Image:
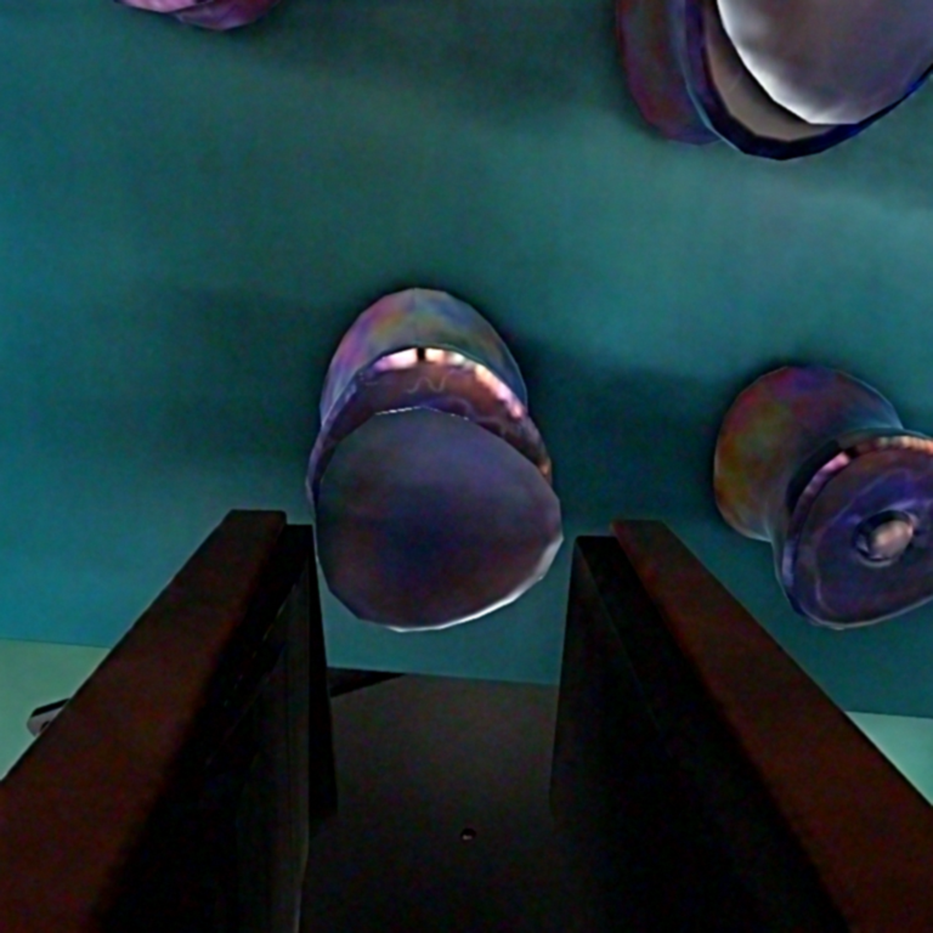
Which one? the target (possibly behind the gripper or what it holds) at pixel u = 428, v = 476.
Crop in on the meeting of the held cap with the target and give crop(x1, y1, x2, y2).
crop(190, 200, 650, 660)
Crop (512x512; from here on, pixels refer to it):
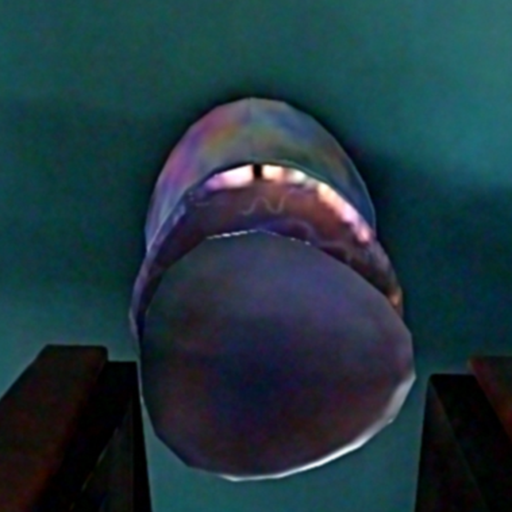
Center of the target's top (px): (266, 307)
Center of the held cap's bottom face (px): (270, 359)
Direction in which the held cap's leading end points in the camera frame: [-0.05, -0.40, 0.91]
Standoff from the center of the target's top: 0.009 m
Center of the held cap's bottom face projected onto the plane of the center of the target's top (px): (266, 300)

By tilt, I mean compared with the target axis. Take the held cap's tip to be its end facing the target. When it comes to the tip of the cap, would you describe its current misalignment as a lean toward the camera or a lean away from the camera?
Away

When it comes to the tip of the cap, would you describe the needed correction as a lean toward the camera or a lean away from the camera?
Toward

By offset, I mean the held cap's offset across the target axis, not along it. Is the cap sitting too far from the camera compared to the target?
No

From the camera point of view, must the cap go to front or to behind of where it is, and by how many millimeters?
To behind, 1 mm
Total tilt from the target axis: 4°
